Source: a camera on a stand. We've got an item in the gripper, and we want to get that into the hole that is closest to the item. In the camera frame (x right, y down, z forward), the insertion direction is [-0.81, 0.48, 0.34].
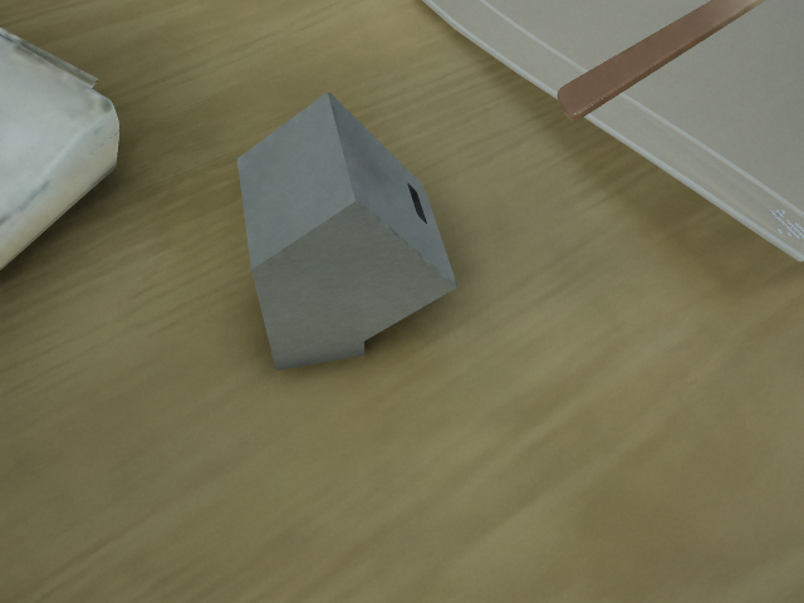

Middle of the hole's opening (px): (417, 203)
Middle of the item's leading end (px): (562, 107)
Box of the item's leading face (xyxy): [554, 93, 570, 123]
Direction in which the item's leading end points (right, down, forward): [-0.83, 0.46, 0.33]
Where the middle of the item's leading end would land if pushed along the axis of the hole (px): (414, 202)
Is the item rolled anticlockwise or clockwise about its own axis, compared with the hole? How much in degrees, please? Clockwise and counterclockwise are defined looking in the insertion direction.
Anticlockwise, 4 degrees
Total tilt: 1 degree
